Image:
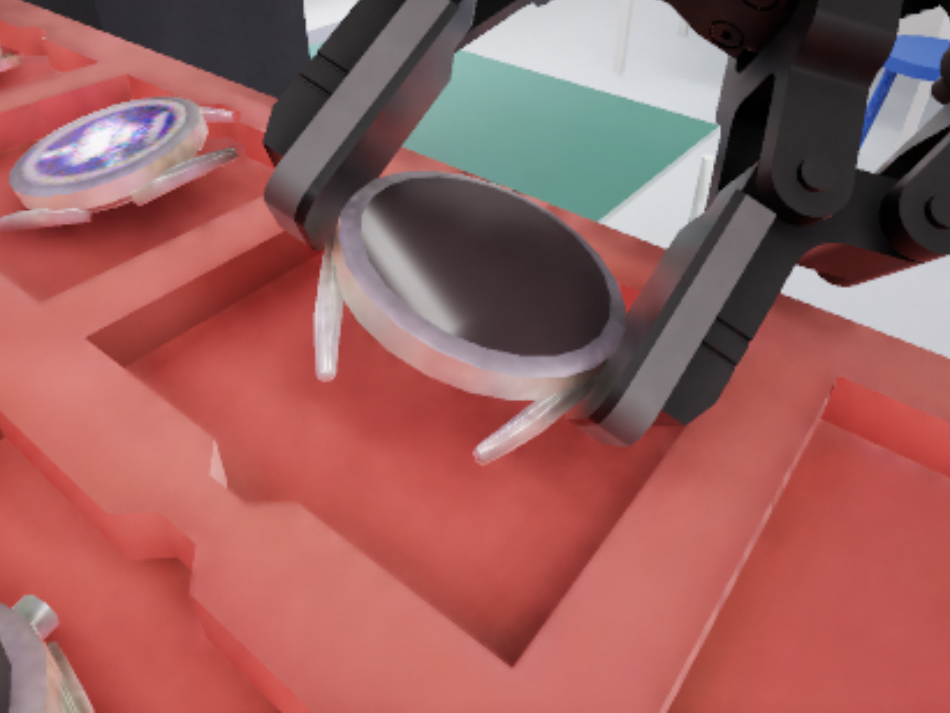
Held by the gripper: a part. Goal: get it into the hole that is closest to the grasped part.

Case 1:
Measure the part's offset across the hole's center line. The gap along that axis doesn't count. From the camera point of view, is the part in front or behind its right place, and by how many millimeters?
In front, 6 mm
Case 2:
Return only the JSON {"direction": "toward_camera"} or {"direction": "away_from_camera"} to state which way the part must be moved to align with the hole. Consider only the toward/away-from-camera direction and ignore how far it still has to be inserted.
{"direction": "away_from_camera"}
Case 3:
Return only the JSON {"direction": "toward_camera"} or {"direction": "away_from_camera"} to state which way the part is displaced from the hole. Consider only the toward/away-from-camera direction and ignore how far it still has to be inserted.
{"direction": "toward_camera"}
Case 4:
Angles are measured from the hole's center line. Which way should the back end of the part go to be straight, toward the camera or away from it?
Away from the camera, by 3°.
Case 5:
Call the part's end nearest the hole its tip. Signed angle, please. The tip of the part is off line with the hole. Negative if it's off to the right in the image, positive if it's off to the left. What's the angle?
20°
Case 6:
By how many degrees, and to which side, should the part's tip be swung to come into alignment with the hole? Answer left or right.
20 degrees, right
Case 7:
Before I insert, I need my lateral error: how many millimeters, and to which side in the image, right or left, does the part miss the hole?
8 mm, right
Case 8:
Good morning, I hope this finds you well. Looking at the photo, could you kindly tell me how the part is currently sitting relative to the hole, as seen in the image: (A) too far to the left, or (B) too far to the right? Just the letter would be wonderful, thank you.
B
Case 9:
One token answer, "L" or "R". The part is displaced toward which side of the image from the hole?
R
